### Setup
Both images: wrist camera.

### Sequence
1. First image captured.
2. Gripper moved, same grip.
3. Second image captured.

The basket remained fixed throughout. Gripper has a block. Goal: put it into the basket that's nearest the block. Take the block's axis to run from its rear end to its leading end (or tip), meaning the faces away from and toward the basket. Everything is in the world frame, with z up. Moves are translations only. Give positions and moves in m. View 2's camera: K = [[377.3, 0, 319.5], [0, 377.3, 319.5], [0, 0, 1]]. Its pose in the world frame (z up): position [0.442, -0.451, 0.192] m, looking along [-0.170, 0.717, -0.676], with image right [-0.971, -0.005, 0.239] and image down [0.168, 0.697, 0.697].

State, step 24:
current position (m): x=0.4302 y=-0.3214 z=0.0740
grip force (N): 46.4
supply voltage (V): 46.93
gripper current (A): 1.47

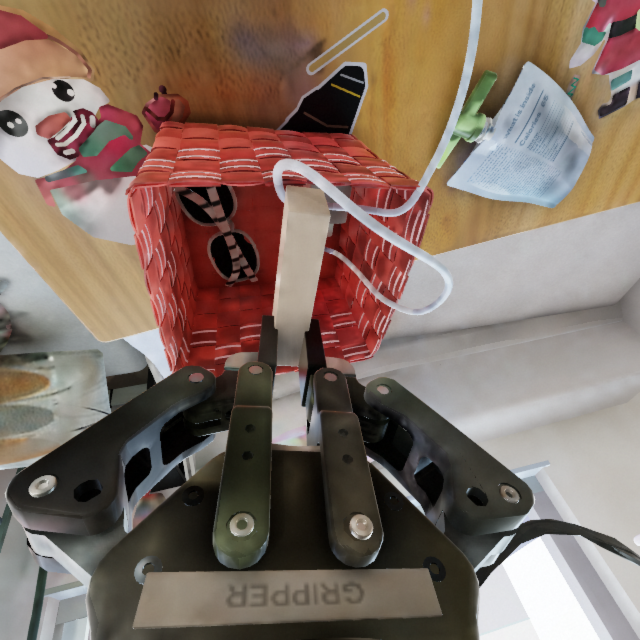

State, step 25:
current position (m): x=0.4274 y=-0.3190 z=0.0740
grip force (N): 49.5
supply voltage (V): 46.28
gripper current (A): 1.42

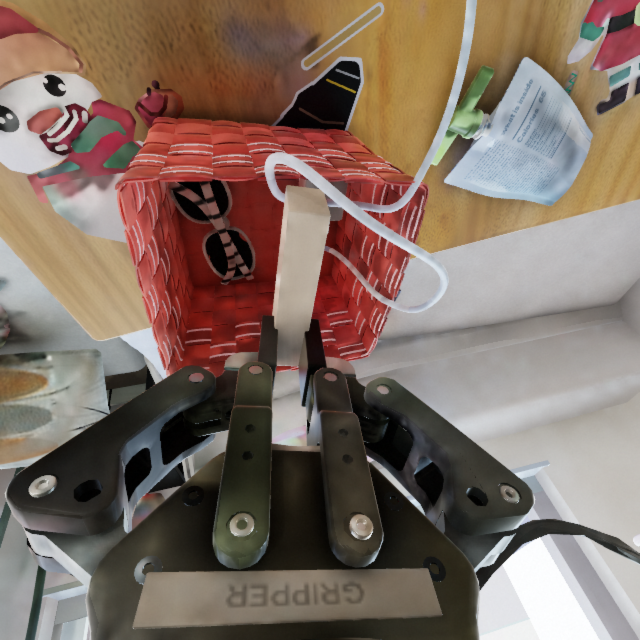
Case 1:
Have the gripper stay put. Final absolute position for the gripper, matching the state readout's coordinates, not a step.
x=0.4274 y=-0.3190 z=0.0740

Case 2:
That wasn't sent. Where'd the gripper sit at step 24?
x=0.4302 y=-0.3214 z=0.0740
